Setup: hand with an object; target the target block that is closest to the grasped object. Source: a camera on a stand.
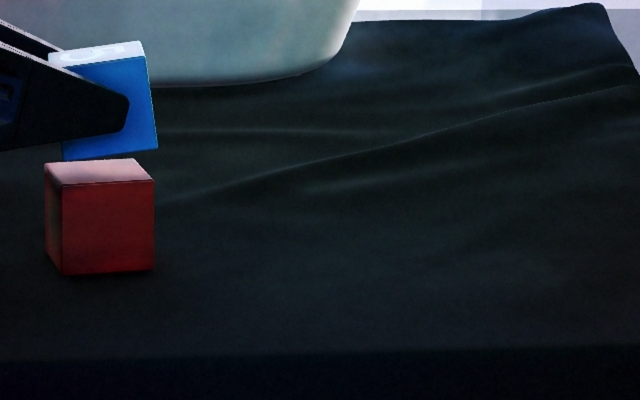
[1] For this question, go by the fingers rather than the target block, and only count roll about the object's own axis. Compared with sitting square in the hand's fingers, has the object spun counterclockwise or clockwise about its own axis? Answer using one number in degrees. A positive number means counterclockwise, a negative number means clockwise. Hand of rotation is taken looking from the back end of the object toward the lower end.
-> -2
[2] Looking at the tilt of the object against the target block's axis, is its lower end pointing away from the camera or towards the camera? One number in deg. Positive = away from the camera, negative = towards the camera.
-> -1
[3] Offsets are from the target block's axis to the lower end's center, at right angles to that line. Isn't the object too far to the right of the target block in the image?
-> Yes
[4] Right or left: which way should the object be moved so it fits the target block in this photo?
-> left
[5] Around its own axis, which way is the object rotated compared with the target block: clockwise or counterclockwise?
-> clockwise
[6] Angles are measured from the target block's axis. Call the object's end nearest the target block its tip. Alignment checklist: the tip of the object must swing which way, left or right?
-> left
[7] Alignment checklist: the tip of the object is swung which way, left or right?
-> right
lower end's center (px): [108, 146]
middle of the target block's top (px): [98, 170]
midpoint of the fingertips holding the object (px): [121, 106]
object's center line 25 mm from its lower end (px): [97, 69]
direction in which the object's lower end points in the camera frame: [0.12, 0.96, 0.25]
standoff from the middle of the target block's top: 9.0 mm
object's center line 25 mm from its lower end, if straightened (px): [108, 68]
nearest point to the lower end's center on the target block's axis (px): [98, 143]
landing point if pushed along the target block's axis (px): [108, 173]
